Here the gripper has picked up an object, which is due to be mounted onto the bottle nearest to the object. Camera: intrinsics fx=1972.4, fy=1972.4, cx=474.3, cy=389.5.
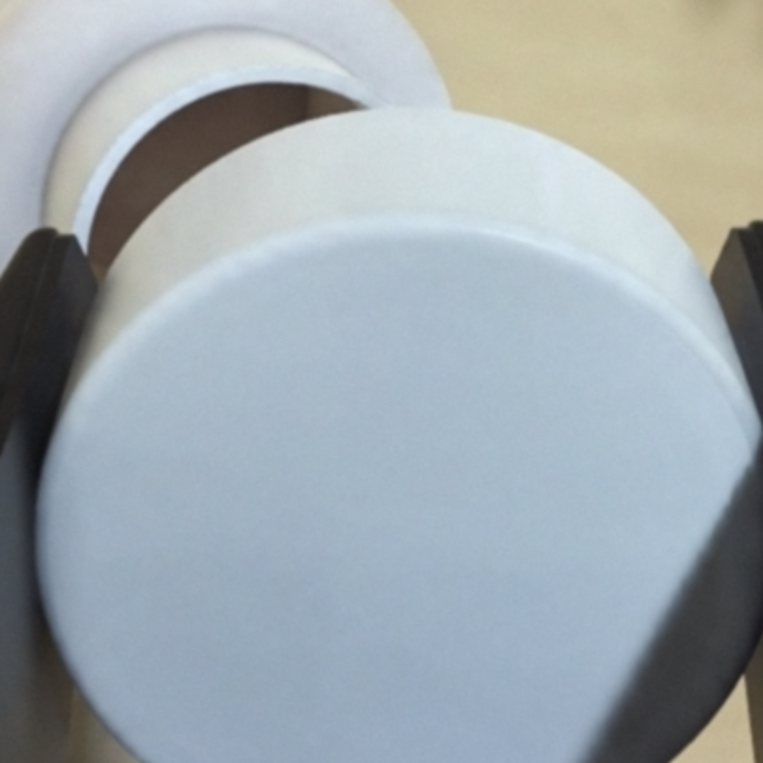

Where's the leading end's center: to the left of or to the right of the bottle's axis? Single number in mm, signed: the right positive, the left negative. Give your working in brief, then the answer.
Leading end at (407, 424), bottle at (271, 264)
Gap along the axis ≈ 39.7 mm
Pushed straight on, it lands at (276, 265)
Its miss has a component of 5.4 px to the right
Scale that way ≈ 11.6 px/mm
Offset = 5.4 / 11.6 = 0.5 mm
Final answer: +0.5
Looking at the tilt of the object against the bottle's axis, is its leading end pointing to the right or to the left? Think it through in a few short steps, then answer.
Leading end at (407, 424)
10 mm back along its center line: (409, 497)
If it were straight, that would be at (452, 479)
The difference has a component of 41.6 px to the left
At about 15.48 px/mm, that's 41.6 / 15.48 = 2.7 mm
Its back end leans asin(2.7 / 10) = 16° that way, so its leading end points to the right
Final answer: Right
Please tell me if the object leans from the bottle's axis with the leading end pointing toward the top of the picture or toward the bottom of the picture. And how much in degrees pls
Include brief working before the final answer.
Leading end at (407, 424)
10 mm back along its center line: (409, 497)
If it were straight, that would be at (452, 479)
The difference has a component of 15.5 px toward the bottom of the picture
At about 14.8 px/mm, that's 15.5 / 14.8 = 1.0 mm
Its back end leans asin(1.0 / 10) = 6° that way, so its leading end points toward the top of the picture
Final answer: Up, 6 deg
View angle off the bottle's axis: 20 deg
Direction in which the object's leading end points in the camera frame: [-0.04, -0.44, 0.90]
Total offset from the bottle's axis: 0.5 mm
